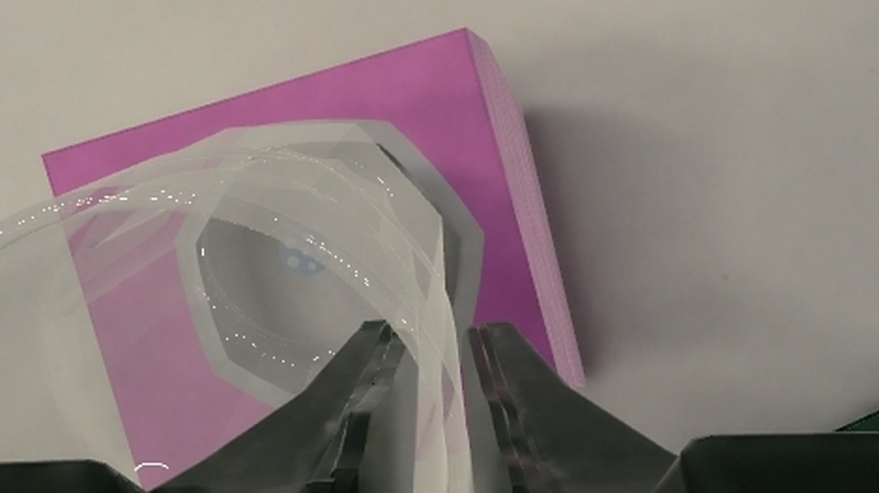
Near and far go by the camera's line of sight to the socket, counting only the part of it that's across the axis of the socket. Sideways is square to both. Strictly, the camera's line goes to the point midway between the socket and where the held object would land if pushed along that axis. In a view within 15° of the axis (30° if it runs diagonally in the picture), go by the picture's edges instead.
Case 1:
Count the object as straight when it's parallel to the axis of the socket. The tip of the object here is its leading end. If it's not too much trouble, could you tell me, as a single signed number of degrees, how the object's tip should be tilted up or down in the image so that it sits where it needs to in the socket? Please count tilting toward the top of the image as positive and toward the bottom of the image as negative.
-14°
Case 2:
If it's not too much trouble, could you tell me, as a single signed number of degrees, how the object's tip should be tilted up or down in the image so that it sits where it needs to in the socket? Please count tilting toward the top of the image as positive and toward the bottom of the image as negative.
-14°
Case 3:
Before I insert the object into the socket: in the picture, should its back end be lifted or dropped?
Lifted
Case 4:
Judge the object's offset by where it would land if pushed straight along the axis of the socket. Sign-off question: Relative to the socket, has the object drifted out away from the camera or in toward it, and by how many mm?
In toward the camera, 8.5 mm
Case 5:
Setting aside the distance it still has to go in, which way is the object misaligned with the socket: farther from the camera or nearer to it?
Nearer
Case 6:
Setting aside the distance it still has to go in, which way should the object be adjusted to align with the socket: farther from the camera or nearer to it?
Farther
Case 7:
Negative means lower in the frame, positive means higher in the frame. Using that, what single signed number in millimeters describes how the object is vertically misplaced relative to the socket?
+7.7 mm
